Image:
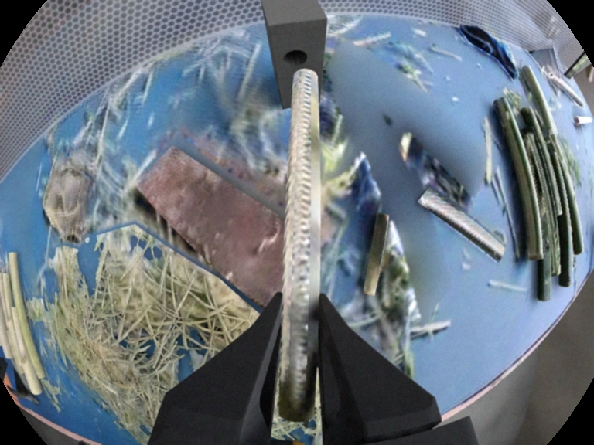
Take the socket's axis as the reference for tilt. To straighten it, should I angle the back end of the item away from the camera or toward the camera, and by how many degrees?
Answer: Away from the camera, 12.9 degrees
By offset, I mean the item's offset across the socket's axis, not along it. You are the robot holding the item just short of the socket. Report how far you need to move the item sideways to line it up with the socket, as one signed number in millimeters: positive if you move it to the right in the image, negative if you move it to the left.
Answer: -3 mm
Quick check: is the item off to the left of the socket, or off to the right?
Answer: It's off to the right.
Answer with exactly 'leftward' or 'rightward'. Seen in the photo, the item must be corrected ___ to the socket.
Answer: leftward
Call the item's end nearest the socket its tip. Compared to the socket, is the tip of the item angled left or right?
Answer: Right.
